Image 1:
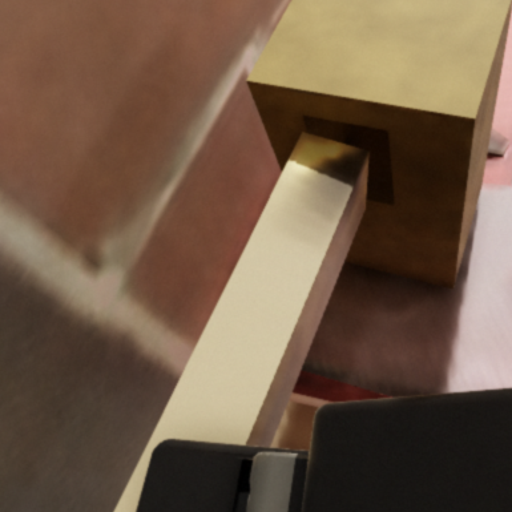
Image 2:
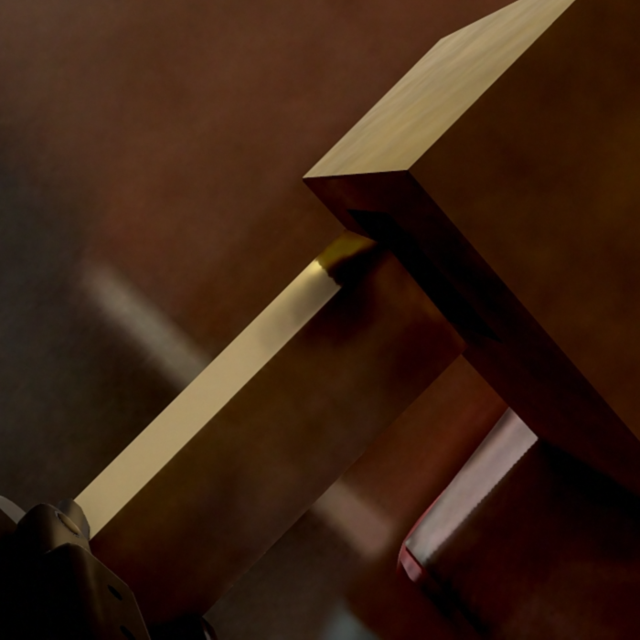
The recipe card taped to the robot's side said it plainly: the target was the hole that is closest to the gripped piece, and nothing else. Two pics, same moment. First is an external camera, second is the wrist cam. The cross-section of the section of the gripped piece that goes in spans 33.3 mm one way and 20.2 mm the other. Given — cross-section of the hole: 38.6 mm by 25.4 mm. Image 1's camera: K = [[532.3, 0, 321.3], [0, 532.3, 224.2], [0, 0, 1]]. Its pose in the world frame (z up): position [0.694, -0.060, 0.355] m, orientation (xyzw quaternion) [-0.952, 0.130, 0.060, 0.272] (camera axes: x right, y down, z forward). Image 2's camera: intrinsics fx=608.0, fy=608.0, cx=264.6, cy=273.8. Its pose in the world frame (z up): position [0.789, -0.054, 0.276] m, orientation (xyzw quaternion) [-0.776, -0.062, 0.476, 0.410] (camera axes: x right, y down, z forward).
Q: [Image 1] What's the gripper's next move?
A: Twist the gripped piece 7° counterclockwise, as seen from its tail end. Shift the gripped piece 3 mm right and 3 mm closer to the camera. Then guide it straight in.
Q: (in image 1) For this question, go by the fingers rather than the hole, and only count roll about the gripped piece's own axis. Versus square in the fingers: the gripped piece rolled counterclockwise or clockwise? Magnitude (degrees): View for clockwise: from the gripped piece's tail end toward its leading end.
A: 17° clockwise
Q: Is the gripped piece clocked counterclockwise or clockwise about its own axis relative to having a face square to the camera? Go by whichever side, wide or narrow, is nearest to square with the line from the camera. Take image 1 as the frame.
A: counterclockwise
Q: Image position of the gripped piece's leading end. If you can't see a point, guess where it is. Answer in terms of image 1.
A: [336, 173]
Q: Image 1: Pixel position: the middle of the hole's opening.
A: [352, 163]
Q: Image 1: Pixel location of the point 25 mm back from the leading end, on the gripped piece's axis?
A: [306, 241]
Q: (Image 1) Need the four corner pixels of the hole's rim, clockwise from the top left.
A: [302, 115], [388, 130], [394, 205], [323, 189]
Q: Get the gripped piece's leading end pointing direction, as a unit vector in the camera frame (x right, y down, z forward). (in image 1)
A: [0.36, -0.83, 0.43]
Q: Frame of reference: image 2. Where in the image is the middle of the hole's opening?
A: [420, 272]
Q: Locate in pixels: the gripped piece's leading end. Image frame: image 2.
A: [406, 285]
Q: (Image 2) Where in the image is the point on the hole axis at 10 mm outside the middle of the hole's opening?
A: [389, 304]
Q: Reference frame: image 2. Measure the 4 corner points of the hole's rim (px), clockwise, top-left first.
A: [345, 208], [388, 212], [505, 344], [445, 319]
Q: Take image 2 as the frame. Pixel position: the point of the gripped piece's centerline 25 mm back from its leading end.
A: [329, 363]
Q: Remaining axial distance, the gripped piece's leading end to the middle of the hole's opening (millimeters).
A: 3 mm
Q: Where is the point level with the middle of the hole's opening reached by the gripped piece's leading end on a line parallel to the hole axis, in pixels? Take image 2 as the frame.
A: [417, 275]
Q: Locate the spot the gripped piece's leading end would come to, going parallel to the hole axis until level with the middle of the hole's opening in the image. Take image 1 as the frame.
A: [340, 164]
